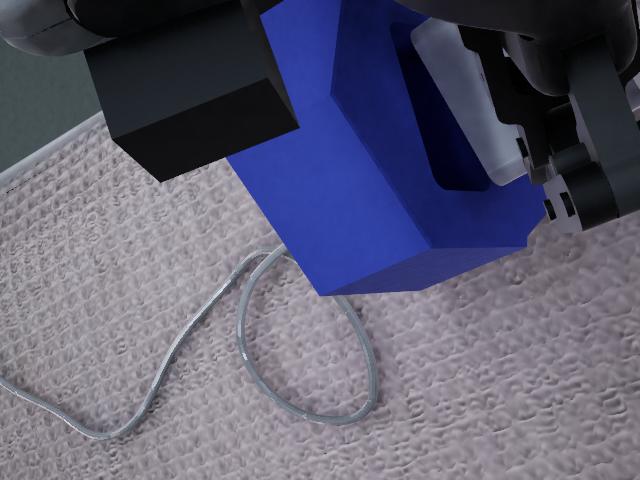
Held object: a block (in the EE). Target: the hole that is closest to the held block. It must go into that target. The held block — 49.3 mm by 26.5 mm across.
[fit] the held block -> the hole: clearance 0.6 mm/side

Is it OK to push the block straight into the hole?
Not yet. Tilt the block's tail end 5 degrees down in the image, pivoting on its leading end. Roll it 16 degrees clockwise, as seen from its tail end. Move the block 3 mm up in the image and 3 mm closer to the camera. Then push it straight in.
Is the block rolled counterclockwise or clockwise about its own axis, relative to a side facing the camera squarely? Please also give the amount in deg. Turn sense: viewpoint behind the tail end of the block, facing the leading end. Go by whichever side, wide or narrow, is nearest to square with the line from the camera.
5 degrees clockwise
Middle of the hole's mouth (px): (440, 107)
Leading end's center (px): (473, 101)
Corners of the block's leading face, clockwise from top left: (405, 32), (451, 18), (537, 167), (496, 189)
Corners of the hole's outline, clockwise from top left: (386, 19), (443, 30), (493, 192), (437, 189)
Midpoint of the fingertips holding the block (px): (527, 65)
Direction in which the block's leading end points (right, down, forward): [-0.68, 0.42, 0.60]
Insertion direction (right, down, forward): [-0.72, 0.34, 0.61]
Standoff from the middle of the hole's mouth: 9 mm
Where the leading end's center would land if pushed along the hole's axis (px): (448, 113)
